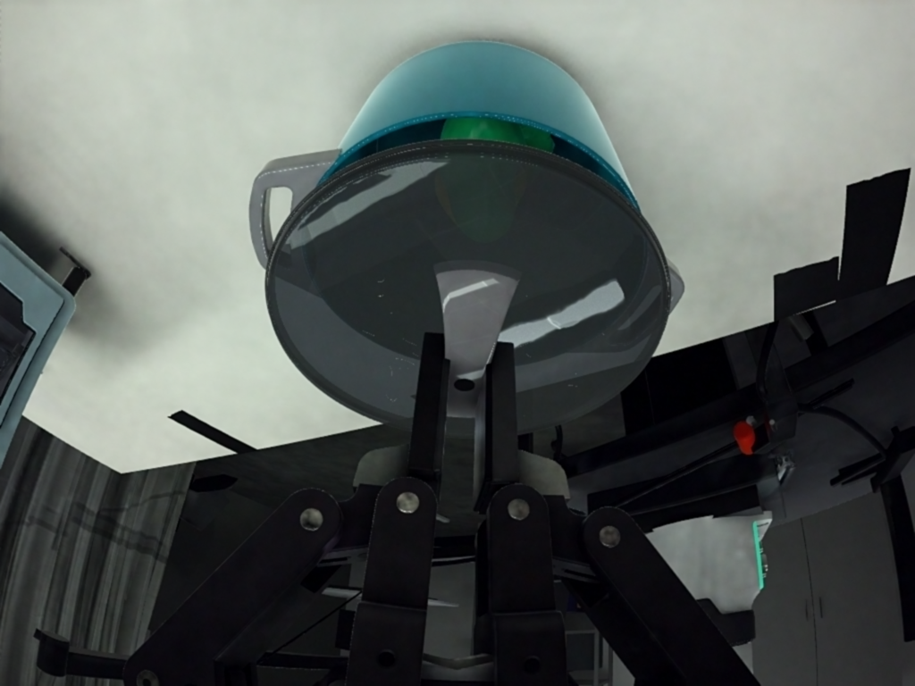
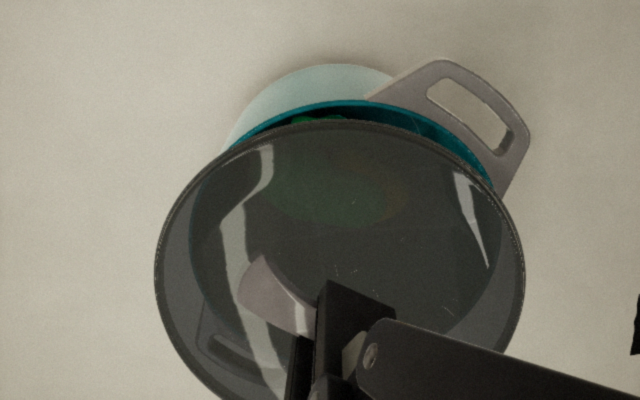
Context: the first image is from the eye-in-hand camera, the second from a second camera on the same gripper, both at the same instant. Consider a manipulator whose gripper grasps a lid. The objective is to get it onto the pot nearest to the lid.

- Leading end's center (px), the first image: (466, 327)
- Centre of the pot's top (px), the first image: (472, 274)
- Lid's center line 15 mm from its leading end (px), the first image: (464, 370)
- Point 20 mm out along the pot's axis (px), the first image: (468, 322)
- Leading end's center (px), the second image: (336, 296)
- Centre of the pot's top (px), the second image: (345, 254)
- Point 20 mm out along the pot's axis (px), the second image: (349, 288)
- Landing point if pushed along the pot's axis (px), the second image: (333, 251)
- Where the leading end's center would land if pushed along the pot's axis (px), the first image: (470, 263)
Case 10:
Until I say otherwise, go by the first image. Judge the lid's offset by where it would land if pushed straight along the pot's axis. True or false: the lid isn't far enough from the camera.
True
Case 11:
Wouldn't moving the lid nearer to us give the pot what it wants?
No
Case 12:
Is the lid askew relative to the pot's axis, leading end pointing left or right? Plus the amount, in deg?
Left, 1.2°
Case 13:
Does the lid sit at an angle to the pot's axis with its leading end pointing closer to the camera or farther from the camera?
Farther
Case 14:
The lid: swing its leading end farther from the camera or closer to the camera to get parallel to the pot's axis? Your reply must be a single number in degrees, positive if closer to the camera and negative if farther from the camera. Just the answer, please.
4.2
